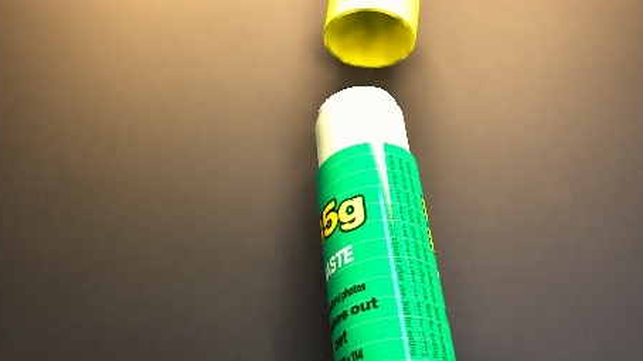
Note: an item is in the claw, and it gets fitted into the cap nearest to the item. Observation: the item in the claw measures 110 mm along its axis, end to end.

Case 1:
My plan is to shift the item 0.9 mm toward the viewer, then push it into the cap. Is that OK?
Not yet. That move goes the wrong way. Tilt the item's rear end 12 degrees to the left and 10 degrees away from the viewer, pivoting on its leading end. Shift the item 0.9 mm away from the viewer. Then push it straight in.

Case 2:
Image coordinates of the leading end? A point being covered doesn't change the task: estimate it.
[356, 113]

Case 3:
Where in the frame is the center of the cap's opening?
[368, 40]

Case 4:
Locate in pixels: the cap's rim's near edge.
[372, 10]

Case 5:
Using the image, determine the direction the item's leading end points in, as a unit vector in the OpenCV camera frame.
[-0.01, -0.85, 0.53]

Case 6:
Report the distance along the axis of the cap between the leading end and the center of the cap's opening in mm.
29.4 mm

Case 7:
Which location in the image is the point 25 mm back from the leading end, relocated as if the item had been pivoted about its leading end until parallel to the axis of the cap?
[346, 183]

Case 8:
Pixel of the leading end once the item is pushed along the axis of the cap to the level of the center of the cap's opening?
[367, 38]
